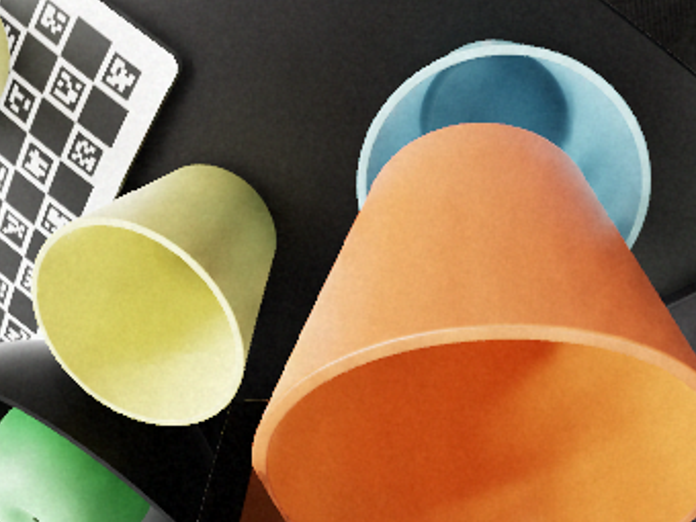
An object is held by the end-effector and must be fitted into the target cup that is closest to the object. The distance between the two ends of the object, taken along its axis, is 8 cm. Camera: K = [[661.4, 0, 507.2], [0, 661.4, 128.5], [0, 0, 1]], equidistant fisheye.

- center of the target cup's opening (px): [506, 193]
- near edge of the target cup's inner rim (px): [493, 53]
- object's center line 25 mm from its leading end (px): [483, 285]
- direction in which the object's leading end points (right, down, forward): [-0.07, -0.44, 0.90]
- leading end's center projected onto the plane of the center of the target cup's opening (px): [479, 212]
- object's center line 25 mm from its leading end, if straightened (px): [482, 268]
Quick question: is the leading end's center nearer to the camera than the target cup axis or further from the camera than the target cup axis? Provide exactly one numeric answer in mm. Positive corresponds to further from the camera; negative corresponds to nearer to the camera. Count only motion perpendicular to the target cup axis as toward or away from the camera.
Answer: 4.7
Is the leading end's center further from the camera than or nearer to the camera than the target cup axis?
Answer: further
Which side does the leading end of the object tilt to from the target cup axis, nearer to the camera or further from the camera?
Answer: nearer
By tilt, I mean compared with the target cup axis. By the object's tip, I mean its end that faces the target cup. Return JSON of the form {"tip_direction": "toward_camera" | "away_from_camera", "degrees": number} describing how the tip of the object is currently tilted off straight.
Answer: {"tip_direction": "toward_camera", "degrees": 10}
